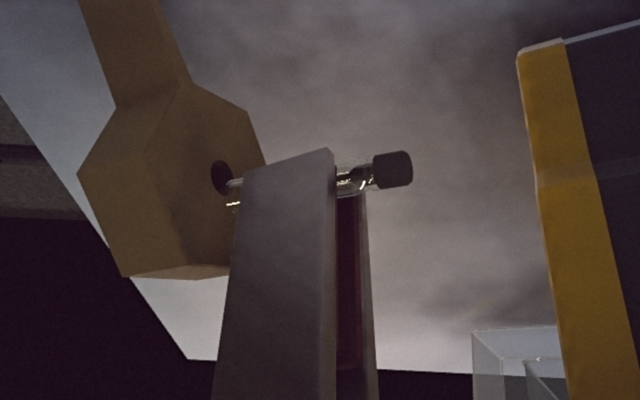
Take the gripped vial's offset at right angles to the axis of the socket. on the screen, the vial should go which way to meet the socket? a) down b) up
b

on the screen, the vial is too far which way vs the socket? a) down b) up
a

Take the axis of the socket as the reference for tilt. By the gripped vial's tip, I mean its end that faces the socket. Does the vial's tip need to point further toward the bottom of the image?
Yes

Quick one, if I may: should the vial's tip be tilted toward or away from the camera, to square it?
Toward
